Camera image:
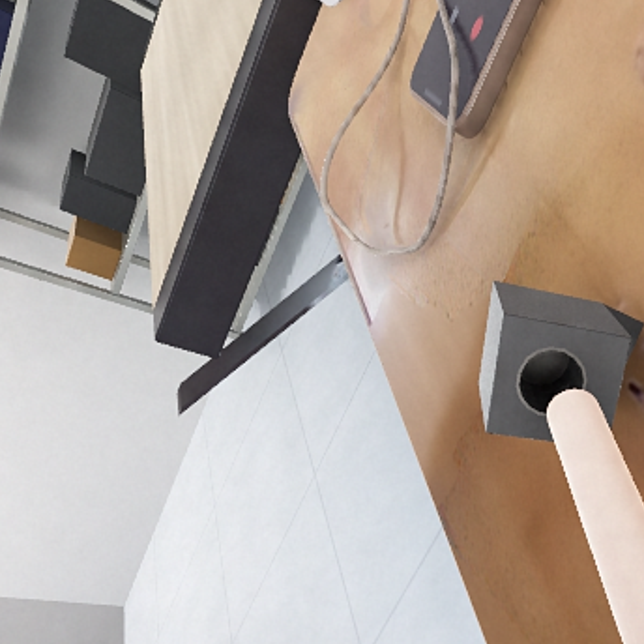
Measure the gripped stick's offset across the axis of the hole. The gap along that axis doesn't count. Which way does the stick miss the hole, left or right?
right
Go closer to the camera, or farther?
Closer.
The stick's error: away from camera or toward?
Away from the camera.
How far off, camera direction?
2.2 mm too far from the camera.
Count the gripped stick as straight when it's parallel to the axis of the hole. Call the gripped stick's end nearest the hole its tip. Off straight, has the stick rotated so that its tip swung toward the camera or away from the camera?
Toward the camera
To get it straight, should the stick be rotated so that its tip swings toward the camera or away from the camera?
Away from the camera
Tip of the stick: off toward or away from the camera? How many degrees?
Toward, 9.4°
